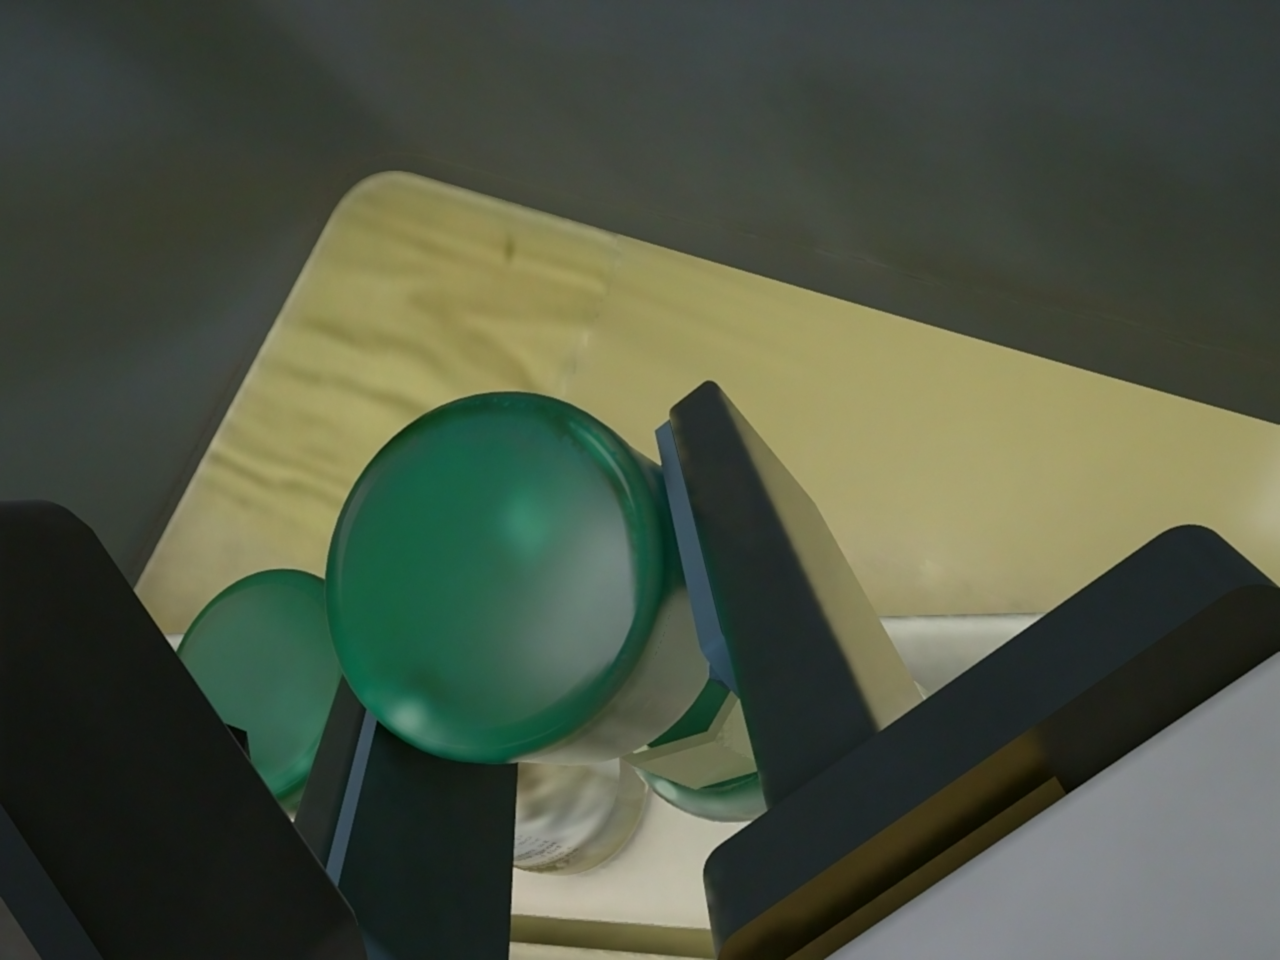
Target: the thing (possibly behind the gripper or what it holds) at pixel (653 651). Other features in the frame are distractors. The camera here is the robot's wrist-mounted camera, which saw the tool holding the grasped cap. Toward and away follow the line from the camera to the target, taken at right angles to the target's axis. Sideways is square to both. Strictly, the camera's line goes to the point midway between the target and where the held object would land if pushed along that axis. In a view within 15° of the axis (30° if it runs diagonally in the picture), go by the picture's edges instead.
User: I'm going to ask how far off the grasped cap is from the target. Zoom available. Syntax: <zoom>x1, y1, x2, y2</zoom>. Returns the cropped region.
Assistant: <zoom>280, 250, 990, 960</zoom>
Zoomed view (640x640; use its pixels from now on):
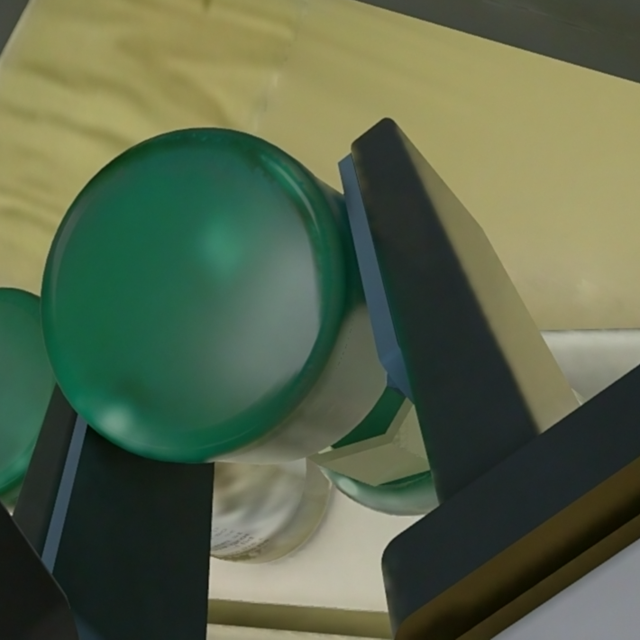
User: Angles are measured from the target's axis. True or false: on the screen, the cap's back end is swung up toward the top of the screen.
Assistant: False
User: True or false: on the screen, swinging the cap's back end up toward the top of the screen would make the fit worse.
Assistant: False
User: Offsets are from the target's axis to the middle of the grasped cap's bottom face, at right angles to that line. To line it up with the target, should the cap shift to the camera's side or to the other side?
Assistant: the other side
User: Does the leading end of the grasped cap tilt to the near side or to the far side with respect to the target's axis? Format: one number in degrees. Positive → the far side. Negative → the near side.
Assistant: +8
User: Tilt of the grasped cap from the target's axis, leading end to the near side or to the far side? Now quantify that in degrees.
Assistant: far side, 8°
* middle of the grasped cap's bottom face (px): (268, 317)
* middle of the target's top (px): (336, 361)
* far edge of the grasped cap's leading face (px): (157, 258)
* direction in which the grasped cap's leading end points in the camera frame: [0.35, 0.21, 0.91]
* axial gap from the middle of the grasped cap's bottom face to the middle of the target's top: 0.029 m
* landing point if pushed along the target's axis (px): (366, 372)
